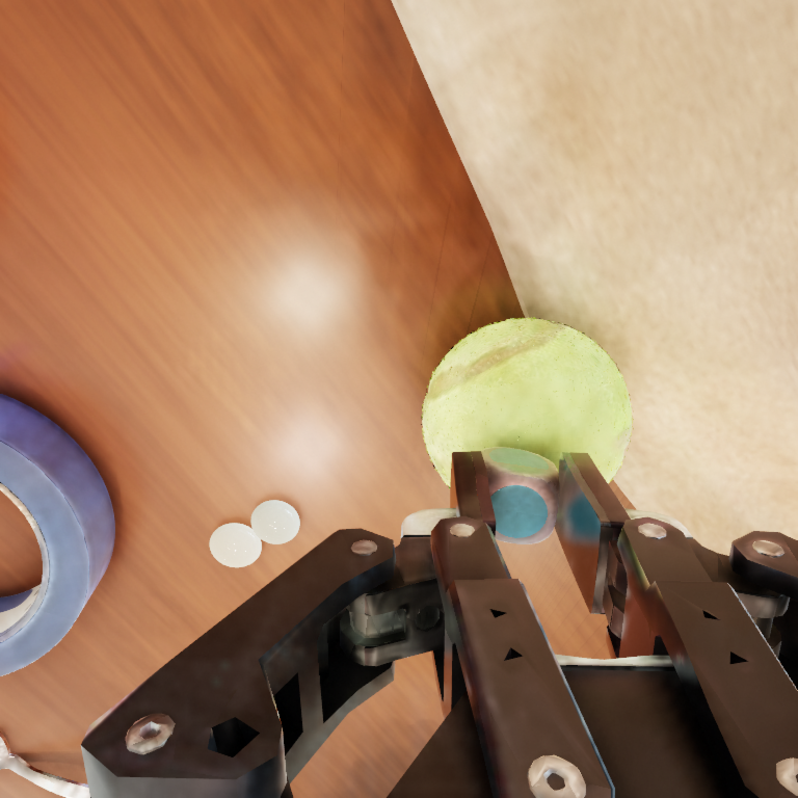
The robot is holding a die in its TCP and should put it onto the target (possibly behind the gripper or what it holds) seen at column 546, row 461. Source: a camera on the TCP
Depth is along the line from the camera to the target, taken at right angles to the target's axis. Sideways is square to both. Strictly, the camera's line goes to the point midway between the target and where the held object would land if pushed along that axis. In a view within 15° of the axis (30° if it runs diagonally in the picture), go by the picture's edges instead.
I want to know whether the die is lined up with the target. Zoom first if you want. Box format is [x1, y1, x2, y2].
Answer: [420, 370, 630, 580]
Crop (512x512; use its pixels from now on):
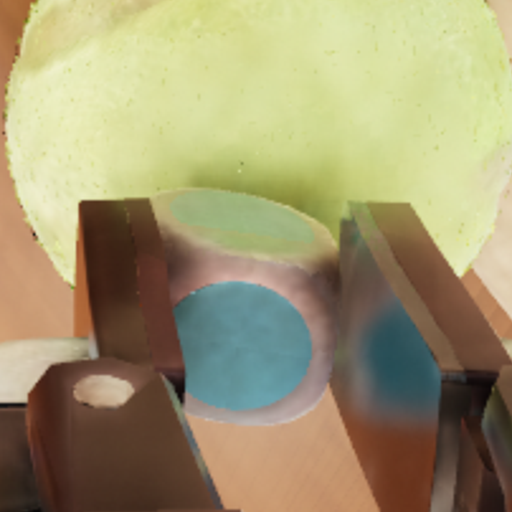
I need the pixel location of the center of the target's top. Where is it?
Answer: (307, 223)
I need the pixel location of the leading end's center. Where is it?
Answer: (218, 264)
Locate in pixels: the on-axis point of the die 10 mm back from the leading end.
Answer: (231, 299)
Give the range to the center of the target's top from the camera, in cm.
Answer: 18.5 cm
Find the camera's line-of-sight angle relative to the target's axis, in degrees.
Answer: 29
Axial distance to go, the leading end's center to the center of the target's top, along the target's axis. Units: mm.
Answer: 1.2 mm
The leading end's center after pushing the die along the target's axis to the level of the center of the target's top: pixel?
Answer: (216, 259)
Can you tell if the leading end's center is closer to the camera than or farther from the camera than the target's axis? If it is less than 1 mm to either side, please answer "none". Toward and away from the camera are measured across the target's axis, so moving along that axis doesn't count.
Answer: none
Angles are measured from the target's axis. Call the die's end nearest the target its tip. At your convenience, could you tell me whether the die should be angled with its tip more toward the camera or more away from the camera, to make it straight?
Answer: Toward
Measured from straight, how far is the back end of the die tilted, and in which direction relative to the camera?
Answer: 6°, toward the camera
